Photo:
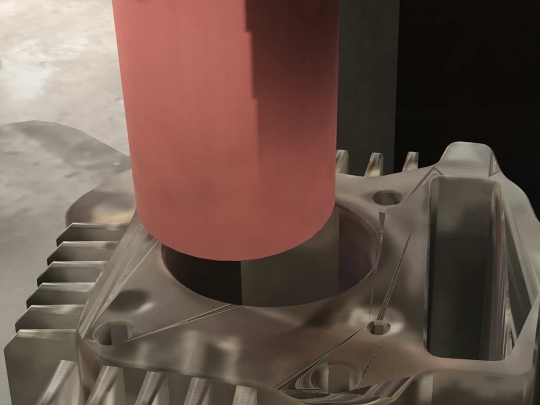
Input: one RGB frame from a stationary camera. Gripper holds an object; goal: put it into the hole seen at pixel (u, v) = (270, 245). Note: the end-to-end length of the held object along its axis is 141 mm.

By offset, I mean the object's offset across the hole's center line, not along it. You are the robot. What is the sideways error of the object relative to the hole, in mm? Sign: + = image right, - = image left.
-8 mm
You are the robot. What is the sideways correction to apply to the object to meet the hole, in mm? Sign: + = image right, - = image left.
+8 mm
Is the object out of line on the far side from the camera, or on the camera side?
On the far side from the camera, 15 mm.
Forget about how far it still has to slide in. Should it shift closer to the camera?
Yes
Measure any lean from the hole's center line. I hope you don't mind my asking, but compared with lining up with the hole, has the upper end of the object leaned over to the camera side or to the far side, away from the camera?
Camera side
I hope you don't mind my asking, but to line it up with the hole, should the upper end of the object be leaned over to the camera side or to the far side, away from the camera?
Far side
